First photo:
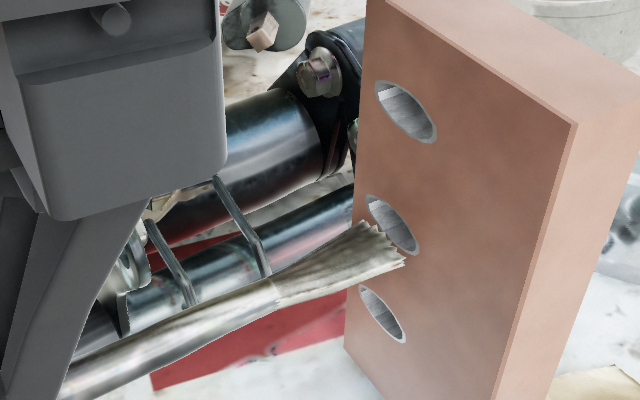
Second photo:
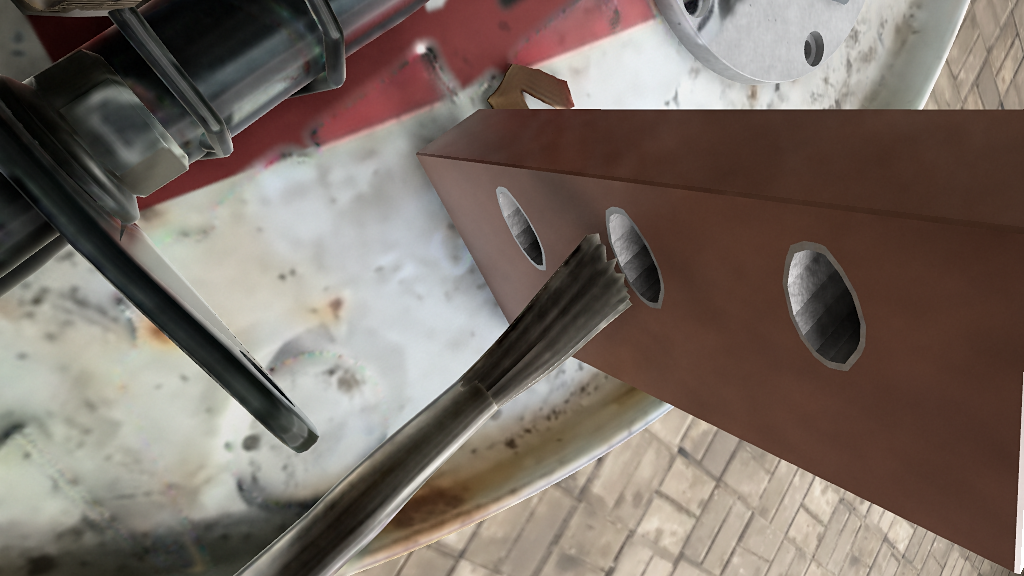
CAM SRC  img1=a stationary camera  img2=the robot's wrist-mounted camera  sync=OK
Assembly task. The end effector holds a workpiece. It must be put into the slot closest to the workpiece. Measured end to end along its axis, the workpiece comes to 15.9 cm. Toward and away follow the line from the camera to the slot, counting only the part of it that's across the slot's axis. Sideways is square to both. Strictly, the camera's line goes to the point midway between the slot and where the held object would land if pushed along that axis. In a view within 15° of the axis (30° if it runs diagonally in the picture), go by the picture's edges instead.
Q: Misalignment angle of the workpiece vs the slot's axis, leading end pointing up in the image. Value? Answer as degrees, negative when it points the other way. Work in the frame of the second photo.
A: -0.6
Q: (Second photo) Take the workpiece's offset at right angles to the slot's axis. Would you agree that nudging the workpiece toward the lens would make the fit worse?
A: No
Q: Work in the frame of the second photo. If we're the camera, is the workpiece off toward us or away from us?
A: away from us
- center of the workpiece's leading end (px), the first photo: (386, 241)
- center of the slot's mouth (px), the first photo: (391, 223)
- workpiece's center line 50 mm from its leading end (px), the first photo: (189, 327)
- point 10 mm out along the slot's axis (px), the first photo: (356, 238)
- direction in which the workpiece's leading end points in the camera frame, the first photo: [0.85, -0.33, 0.41]
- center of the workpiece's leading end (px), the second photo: (613, 267)
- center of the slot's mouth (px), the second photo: (635, 260)
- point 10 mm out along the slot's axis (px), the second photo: (594, 297)
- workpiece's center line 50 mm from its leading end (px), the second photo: (375, 477)
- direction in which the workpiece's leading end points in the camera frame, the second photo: [0.72, -0.60, 0.34]
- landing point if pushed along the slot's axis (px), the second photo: (620, 260)
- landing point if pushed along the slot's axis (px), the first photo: (392, 238)
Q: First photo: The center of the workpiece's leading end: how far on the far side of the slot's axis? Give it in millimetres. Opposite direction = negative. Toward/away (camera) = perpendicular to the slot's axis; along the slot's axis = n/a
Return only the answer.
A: 2
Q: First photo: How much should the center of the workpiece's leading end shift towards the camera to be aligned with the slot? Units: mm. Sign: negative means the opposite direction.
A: 2
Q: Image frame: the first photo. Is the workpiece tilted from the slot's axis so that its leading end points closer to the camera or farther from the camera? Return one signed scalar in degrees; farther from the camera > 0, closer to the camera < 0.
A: -0.6
